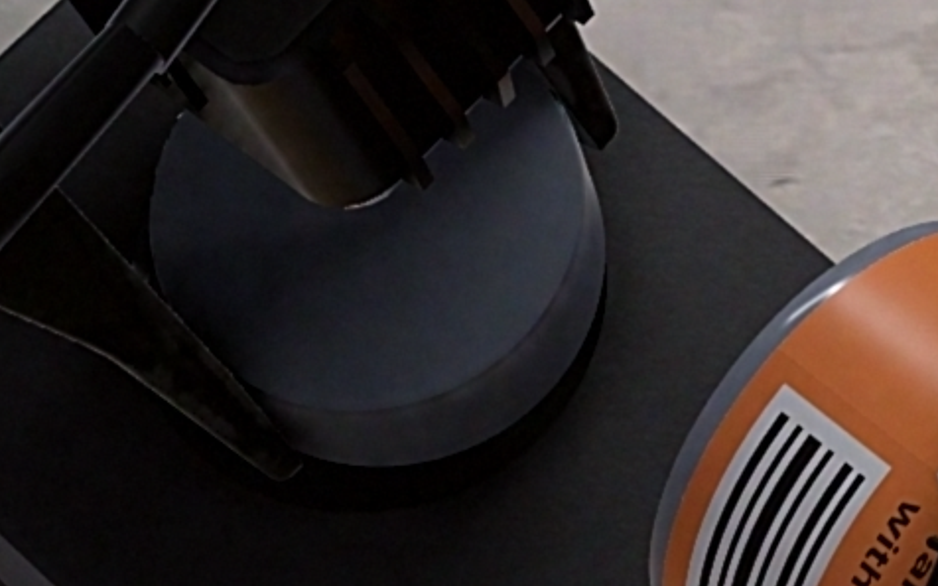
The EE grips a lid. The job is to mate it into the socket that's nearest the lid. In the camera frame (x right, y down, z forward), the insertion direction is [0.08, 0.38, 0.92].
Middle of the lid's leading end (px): [390, 260]
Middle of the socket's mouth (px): [367, 286]
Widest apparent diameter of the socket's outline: 481 px
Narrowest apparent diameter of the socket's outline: 437 px
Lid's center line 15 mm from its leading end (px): [369, 213]
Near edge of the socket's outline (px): [422, 502]
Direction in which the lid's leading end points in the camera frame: [0.13, 0.33, 0.94]
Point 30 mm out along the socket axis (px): [338, 178]
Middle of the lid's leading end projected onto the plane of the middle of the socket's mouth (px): [397, 289]
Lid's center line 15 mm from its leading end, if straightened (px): [376, 206]
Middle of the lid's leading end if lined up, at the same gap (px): [359, 257]
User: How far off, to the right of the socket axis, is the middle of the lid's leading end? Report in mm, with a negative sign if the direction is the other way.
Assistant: 3.2
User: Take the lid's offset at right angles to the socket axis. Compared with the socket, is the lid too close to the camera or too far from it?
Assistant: Too close
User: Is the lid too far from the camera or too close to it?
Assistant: Too close to the camera, by 1.3 mm.
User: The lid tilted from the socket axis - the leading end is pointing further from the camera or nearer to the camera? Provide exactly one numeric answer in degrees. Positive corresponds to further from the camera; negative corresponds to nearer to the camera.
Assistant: 2
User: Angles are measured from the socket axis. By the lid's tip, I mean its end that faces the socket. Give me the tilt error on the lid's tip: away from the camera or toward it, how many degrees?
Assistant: Away from the camera, 2°
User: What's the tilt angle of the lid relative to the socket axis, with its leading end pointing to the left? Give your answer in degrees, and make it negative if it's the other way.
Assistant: -4
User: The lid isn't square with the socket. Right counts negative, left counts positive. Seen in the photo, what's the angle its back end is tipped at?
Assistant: 4°
